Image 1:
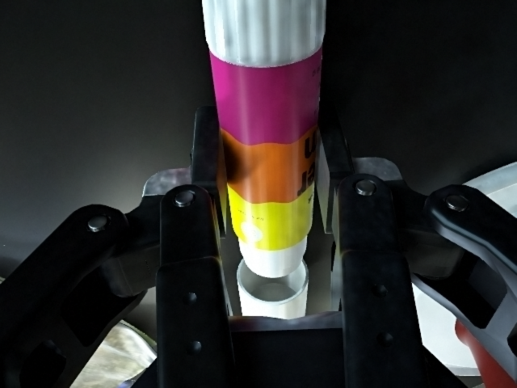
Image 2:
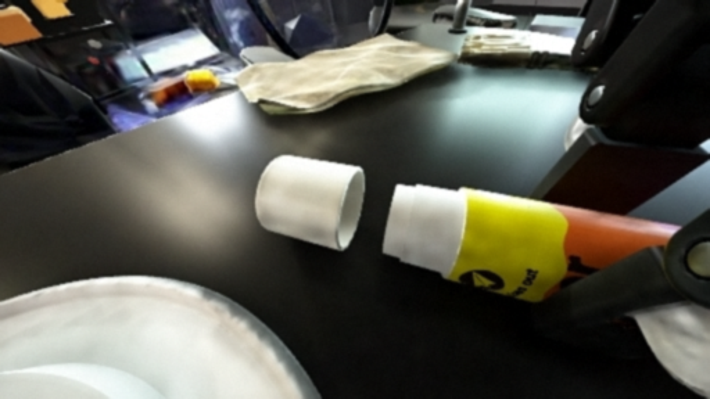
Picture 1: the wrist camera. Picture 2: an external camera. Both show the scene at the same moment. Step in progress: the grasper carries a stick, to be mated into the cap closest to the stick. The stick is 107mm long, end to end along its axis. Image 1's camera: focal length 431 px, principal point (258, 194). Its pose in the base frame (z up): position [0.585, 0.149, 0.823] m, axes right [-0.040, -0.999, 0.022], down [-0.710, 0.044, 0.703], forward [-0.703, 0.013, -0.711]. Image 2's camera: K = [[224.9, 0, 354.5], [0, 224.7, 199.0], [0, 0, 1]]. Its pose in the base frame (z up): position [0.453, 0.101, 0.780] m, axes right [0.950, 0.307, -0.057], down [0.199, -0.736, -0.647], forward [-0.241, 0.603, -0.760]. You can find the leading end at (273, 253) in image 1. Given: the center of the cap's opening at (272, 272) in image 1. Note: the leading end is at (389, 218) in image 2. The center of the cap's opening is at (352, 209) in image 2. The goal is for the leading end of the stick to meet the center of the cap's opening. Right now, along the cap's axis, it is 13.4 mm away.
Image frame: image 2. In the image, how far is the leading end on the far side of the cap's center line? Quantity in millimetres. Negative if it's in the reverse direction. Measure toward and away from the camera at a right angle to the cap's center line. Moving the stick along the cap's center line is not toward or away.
-0.4

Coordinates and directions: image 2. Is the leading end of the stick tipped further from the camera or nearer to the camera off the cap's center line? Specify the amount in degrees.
Nearer, 1 degree
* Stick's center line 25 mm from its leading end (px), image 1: (271, 210)
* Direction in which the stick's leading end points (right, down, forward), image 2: [-0.95, -0.20, 0.23]
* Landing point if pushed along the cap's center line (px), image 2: (352, 209)
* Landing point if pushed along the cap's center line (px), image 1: (273, 273)
